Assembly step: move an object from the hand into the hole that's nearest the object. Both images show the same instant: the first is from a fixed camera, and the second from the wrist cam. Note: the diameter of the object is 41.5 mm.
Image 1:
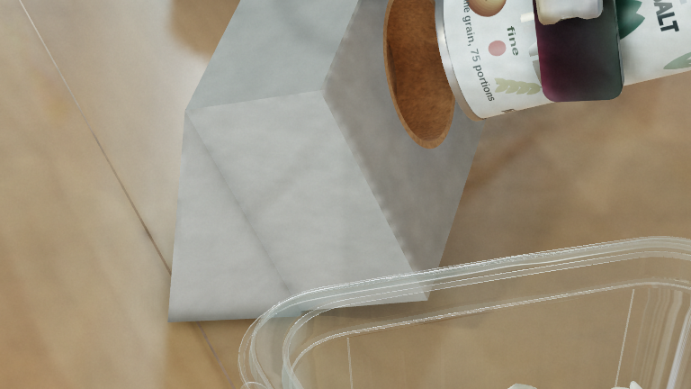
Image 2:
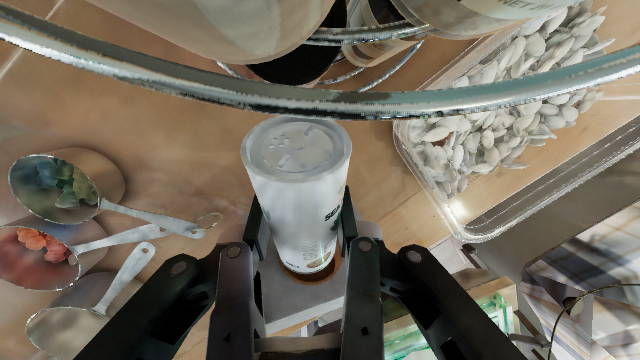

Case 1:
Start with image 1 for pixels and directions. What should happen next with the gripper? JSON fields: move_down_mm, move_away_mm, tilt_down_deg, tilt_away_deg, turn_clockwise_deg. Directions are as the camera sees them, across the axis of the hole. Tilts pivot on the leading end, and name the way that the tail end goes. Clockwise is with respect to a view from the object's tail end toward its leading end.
{"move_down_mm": 1.8, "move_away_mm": -3.3, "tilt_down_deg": 5, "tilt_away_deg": -7, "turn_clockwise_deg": 0}

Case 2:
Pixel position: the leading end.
[460, 52]

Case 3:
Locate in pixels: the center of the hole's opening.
[420, 64]

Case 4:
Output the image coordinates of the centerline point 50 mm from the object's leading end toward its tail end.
[626, 11]

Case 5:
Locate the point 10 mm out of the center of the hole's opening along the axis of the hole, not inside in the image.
[452, 59]

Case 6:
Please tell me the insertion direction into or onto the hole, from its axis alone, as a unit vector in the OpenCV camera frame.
[-0.89, 0.10, 0.45]

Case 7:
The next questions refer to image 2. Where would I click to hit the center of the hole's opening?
[310, 250]

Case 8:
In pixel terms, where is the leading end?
[306, 243]

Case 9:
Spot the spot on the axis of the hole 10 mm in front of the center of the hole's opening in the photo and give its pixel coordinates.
[311, 243]

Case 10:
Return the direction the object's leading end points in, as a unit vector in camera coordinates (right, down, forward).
[-0.01, 0.66, 0.75]

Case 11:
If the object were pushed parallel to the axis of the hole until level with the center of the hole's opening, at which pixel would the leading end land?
[305, 250]

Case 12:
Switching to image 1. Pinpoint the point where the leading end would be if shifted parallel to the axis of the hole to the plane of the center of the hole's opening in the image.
[424, 57]

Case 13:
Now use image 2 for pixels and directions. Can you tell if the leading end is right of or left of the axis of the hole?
Left

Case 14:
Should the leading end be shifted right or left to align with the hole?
Right
